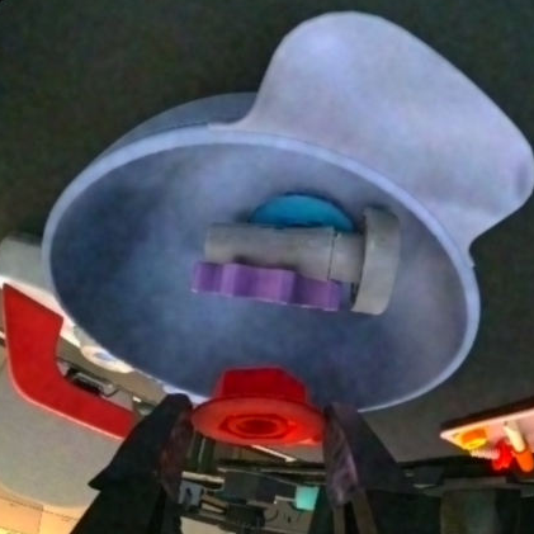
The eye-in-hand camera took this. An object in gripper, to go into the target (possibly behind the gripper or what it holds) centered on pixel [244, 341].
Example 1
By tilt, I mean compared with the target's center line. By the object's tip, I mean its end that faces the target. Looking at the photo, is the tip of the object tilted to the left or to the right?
To the left.
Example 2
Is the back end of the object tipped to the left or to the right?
right
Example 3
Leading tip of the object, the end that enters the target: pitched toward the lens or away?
Away
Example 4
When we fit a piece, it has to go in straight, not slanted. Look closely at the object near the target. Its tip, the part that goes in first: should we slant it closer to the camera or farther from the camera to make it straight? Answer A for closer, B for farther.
A
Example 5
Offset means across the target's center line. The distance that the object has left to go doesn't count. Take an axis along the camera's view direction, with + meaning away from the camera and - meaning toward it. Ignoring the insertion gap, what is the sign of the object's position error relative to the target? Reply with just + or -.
+
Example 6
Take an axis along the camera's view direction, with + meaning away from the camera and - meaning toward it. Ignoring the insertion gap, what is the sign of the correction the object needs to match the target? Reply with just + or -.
-
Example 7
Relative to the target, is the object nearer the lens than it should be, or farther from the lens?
Farther
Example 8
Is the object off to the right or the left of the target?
It's off to the right.
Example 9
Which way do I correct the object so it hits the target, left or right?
left
